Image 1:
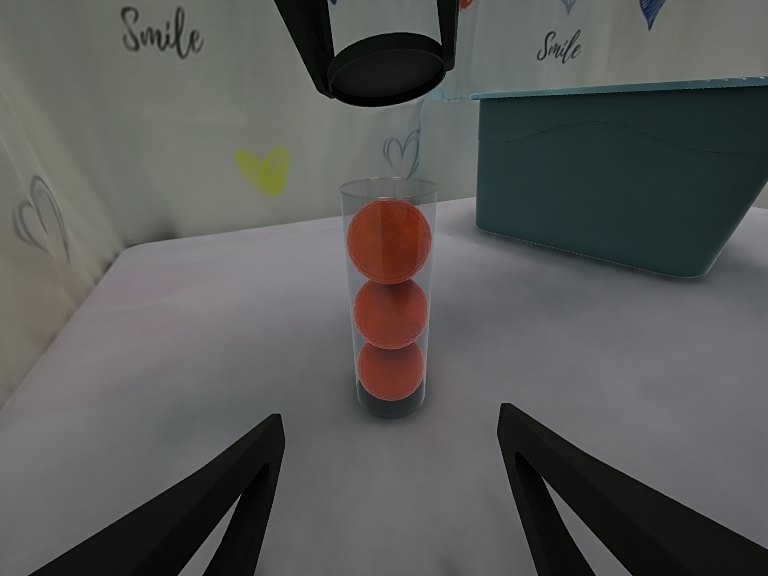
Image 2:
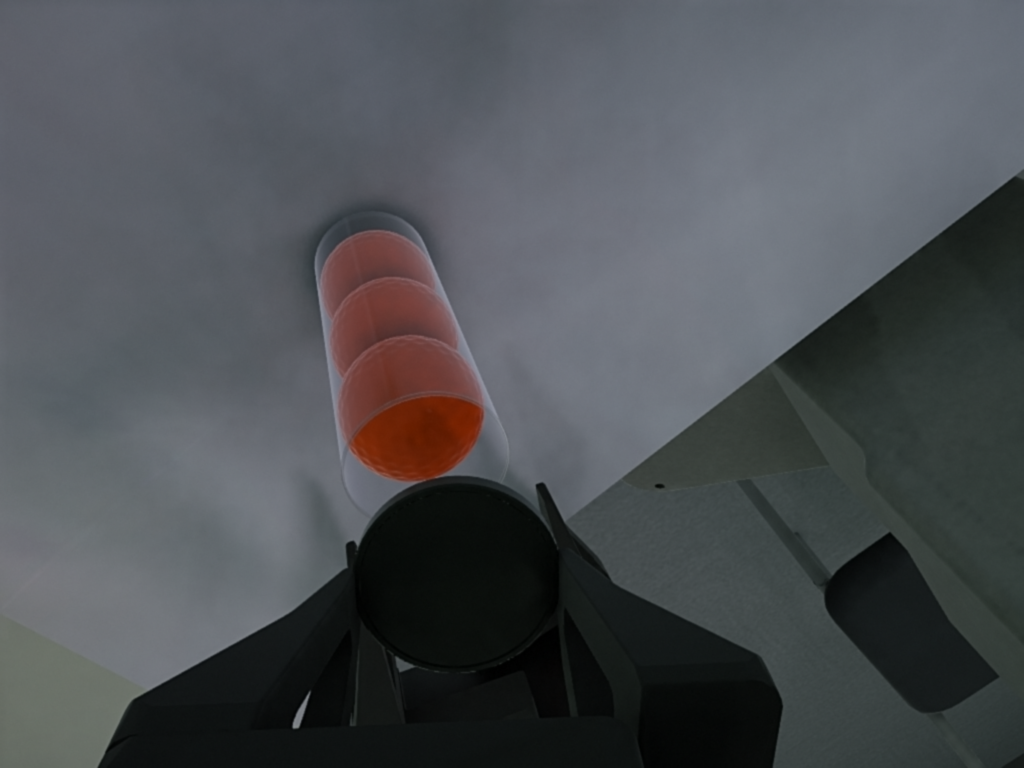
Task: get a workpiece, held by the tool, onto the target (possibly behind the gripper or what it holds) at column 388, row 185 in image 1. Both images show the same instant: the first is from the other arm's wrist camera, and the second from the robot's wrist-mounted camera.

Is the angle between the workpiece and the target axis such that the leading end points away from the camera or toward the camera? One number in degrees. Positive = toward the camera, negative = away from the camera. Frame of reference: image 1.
19.2
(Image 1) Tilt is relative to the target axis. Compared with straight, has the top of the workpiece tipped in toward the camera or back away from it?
It has tipped 19.2 degrees back away from the camera.
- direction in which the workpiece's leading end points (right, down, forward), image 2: [-0.07, -0.26, 0.96]
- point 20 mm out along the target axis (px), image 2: [441, 514]
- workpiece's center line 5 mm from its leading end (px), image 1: [385, 69]
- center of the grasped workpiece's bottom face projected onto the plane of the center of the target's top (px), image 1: [388, 185]
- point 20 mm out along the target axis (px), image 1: [387, 138]
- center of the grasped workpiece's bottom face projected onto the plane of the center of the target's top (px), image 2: [428, 466]
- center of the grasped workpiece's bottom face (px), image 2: [457, 571]
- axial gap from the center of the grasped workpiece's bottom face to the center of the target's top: 40.3 mm
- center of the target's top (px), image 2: [427, 465]
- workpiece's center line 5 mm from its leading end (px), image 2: [457, 582]
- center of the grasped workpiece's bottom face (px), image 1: [387, 83]
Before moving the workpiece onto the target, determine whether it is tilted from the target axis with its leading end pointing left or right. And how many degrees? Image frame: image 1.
right, 6.3 degrees
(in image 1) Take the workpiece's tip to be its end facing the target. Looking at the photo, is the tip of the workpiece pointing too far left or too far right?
It's pointing too far right.
